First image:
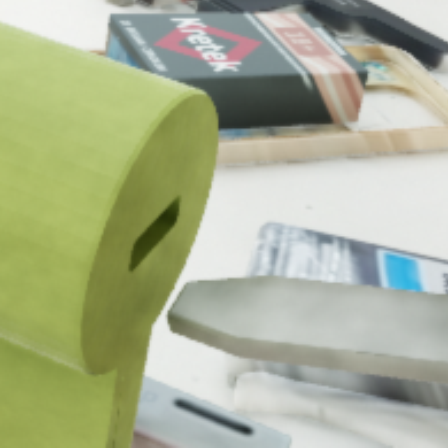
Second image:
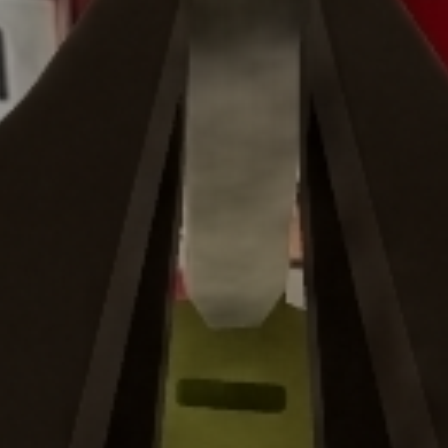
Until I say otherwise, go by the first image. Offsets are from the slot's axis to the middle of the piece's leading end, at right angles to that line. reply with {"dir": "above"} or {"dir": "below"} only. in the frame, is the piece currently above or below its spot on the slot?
{"dir": "below"}

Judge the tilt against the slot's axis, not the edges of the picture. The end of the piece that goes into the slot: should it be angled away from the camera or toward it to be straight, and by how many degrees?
Toward the camera, 13°

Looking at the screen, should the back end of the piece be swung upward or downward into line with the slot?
downward

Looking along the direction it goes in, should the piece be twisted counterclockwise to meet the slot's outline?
No.

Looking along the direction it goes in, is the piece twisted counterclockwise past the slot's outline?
Yes.

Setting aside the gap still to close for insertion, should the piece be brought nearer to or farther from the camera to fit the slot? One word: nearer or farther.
nearer

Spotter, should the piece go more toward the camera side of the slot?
Yes
